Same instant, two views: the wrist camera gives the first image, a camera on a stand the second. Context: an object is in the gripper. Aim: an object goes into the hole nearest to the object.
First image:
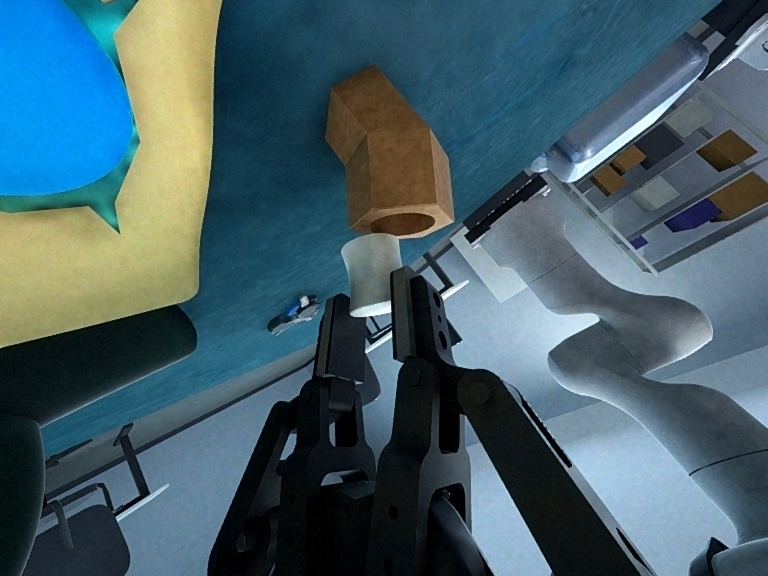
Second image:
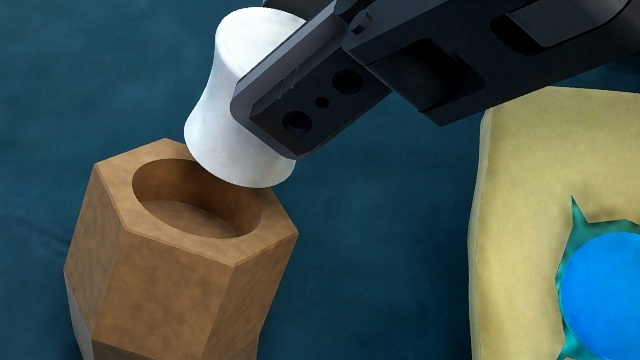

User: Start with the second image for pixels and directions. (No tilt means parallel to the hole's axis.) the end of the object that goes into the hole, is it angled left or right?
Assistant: left

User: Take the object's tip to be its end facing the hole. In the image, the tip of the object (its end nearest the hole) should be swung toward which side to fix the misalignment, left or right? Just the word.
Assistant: right

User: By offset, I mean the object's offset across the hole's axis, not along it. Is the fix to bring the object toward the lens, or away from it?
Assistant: Toward the lens, 15.2 mm.

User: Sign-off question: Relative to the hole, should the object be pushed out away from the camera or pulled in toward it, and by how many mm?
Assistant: In toward the camera, 15.2 mm

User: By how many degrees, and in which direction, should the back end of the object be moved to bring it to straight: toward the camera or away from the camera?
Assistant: 12°, away from the camera

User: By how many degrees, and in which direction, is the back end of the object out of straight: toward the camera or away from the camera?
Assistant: 12°, toward the camera

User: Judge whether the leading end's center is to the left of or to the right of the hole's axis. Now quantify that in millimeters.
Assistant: right, 5.4 mm

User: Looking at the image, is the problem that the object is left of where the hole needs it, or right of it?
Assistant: It's right of it.
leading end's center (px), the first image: [370, 247]
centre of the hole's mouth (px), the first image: [401, 225]
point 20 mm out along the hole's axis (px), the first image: [405, 267]
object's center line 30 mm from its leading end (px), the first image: [383, 307]
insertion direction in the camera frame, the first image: [-0.07, -0.99, 0.09]
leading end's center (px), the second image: [240, 144]
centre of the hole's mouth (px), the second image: [197, 197]
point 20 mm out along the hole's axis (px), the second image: [222, 126]
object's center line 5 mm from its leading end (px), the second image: [247, 129]
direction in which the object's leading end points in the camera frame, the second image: [-0.35, 0.67, 0.65]
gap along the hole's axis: 8.8 mm
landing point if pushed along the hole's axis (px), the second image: [230, 173]
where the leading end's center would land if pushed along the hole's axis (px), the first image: [369, 230]

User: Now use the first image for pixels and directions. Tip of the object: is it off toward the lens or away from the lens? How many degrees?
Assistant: Away from the lens, 9°

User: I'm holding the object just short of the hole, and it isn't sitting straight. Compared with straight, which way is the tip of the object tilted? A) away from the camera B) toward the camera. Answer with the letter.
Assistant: A
